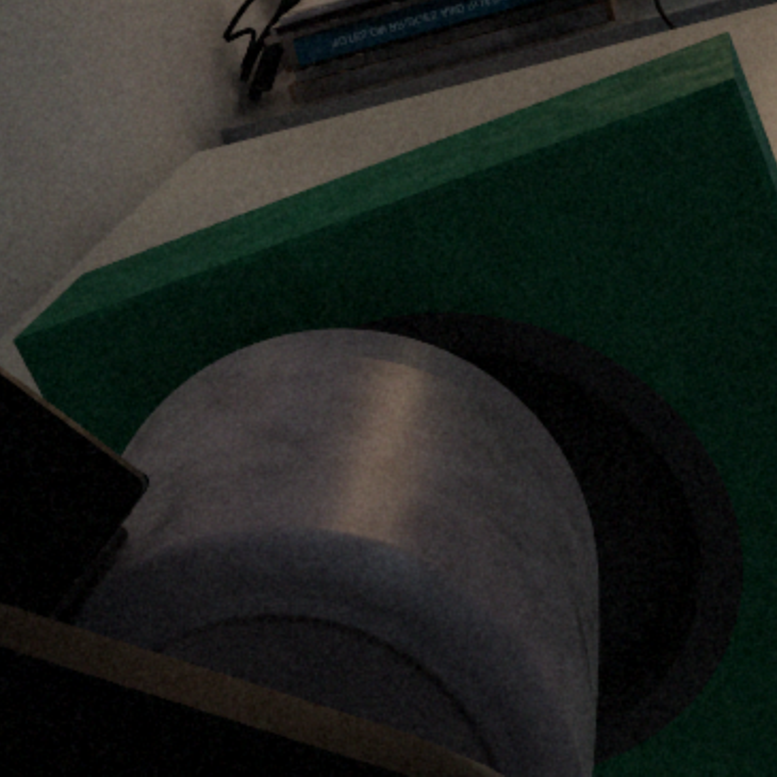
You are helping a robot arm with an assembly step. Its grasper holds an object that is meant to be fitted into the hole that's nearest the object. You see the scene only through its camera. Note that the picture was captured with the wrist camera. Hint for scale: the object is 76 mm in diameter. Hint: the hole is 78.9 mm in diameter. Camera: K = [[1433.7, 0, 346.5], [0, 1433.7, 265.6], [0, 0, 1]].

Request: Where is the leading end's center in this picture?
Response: (342, 578)

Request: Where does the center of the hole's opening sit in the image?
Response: (461, 561)

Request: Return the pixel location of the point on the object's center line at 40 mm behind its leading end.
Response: (320, 672)

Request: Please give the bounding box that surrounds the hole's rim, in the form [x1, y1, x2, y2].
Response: [237, 350, 700, 751]

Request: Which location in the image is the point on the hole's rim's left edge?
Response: (241, 486)

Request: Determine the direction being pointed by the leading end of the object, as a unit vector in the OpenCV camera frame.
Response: [0.06, -0.07, 1.00]

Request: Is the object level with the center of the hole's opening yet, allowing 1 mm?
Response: No

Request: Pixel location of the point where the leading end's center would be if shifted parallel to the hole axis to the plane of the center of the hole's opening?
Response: (378, 485)

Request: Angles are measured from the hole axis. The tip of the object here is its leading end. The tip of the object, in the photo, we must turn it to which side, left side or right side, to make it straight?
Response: right

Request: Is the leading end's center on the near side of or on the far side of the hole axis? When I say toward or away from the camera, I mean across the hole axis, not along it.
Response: Near side

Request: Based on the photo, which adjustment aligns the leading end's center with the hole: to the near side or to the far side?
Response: Far side

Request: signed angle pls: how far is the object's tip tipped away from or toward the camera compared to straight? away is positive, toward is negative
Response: +19°

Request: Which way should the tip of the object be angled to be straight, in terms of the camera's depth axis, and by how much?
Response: Toward the camera, 19°

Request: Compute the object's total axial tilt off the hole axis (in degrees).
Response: 19°
